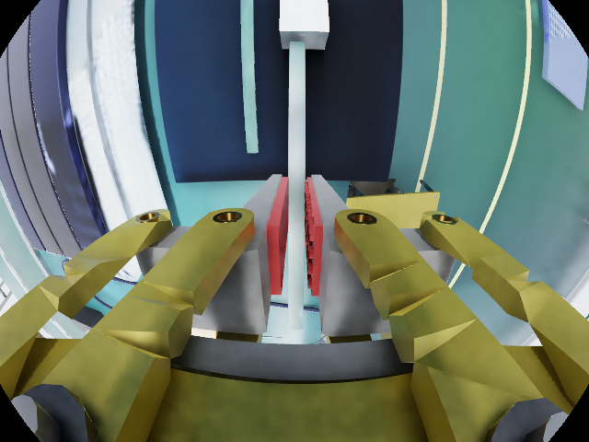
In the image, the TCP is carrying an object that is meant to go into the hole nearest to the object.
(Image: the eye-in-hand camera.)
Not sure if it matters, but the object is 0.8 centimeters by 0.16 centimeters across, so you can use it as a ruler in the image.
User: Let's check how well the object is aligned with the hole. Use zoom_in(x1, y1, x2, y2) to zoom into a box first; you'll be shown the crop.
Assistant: zoom_in(240, 10, 340, 110)
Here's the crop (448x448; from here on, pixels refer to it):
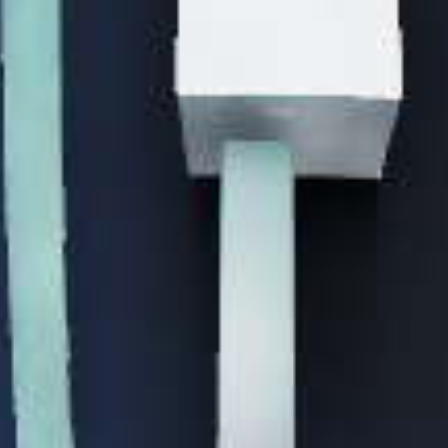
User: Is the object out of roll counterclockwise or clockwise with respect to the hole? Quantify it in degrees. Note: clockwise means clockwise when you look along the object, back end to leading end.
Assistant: Hard to tell from this view: somewhere between 11.0 deg clockwise and 17.0 deg counterclockwise. I'd look again from closer, or from another side.
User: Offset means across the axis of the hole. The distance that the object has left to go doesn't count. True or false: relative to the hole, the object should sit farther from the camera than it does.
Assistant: False
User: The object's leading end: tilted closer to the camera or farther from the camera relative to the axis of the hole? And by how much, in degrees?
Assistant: Farther, 7.2 deg
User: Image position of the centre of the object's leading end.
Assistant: [257, 144]
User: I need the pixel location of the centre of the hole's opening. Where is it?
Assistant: [259, 111]
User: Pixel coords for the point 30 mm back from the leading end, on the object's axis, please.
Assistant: [256, 360]
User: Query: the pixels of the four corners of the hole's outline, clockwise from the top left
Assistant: [219, 106], [299, 106], [298, 116], [219, 116]
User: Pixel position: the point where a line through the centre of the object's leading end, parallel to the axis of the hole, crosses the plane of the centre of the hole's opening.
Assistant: [257, 130]
